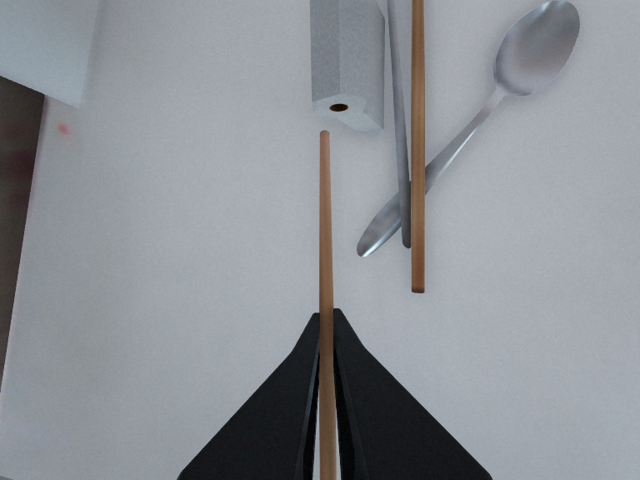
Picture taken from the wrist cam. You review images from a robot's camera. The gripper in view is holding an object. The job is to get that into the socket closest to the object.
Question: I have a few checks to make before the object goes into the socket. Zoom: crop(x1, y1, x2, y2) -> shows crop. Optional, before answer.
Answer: crop(250, 70, 390, 210)
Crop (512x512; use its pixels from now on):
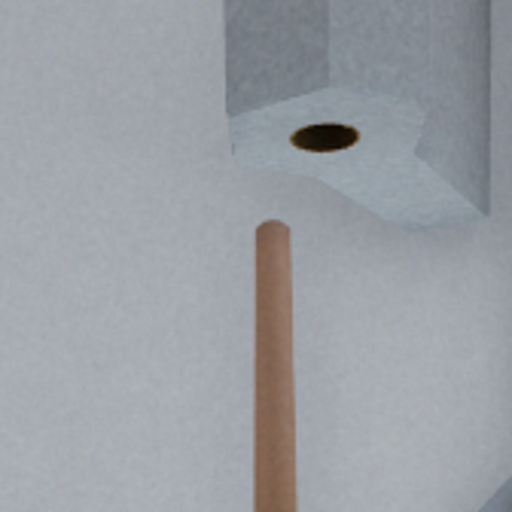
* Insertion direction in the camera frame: [-0.02, -0.99, -0.11]
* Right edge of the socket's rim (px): (358, 136)
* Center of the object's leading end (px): (272, 225)
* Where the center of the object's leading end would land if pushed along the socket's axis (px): (271, 125)
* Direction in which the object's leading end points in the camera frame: [-0.01, -1.00, 0.01]
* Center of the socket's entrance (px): (325, 138)
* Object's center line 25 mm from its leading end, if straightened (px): (275, 427)
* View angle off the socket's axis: 68°
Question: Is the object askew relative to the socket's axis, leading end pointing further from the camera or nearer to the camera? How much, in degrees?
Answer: Further, 7°
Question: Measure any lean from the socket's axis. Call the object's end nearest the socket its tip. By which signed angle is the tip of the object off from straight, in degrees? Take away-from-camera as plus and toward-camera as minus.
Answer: +7°
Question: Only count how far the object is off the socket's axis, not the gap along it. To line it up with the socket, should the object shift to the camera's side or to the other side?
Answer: the other side
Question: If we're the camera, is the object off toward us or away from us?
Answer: toward us
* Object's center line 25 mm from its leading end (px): (274, 423)
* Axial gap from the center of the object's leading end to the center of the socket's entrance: 11.9 mm
